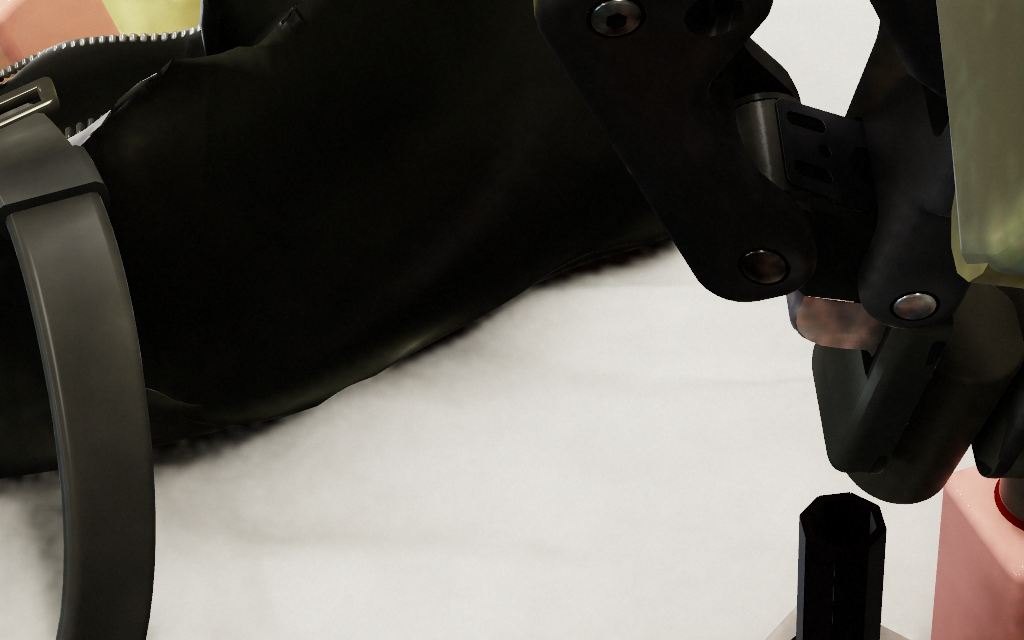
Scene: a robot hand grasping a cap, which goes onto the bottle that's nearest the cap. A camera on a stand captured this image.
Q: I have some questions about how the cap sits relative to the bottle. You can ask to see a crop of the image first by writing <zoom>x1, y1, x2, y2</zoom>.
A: <zoom>484, 100, 1024, 640</zoom>
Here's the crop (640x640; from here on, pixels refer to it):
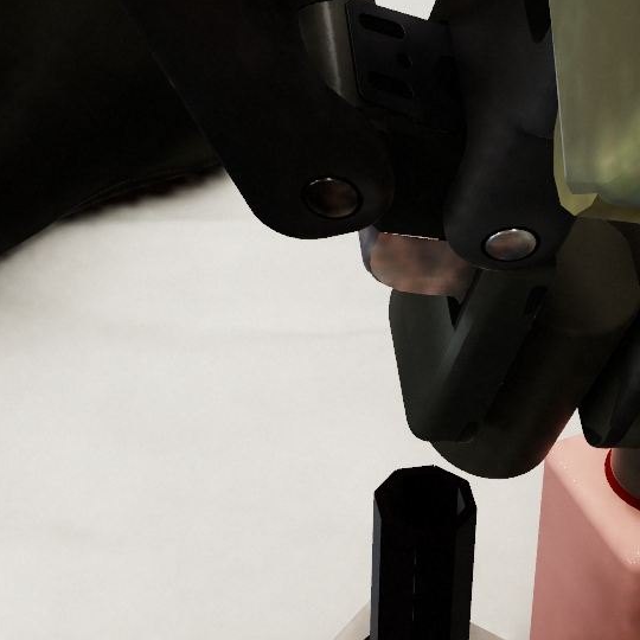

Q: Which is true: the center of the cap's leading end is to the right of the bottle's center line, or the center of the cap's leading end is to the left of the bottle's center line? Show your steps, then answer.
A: Leading end at (486, 417), bottle at (425, 500)
Gap along the axis ≈ 11.7 mm
Pushed straight on, it lands at (482, 486)
Its miss has a component of 56.1 px to the right
Scale that way ≈ 8.21 px/mm
Offset = 56.1 / 8.21 = 6.8 mm
Answer: right

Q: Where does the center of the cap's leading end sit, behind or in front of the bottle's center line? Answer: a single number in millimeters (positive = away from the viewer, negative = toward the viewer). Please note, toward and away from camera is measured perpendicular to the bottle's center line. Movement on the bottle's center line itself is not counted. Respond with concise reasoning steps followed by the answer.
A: Leading end at (486, 417), bottle at (425, 500)
Gap along the axis ≈ 11.7 mm
Pushed straight on, it lands at (482, 486)
Its miss has a component of 17.4 px away from the viewer
Scale that way ≈ 5.76 px/mm
Offset = 17.4 / 5.76 = 3.0 mm
Answer: 3.0

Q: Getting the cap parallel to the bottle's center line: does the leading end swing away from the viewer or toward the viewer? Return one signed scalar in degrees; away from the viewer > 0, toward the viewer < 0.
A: -16
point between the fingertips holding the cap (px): (516, 376)
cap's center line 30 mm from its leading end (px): (560, 291)
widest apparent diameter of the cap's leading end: 142 px
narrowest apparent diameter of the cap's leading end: 116 px
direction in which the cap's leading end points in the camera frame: [-0.13, 0.52, 0.84]
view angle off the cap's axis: 33°
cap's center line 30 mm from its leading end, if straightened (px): (498, 226)
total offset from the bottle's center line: 7.5 mm
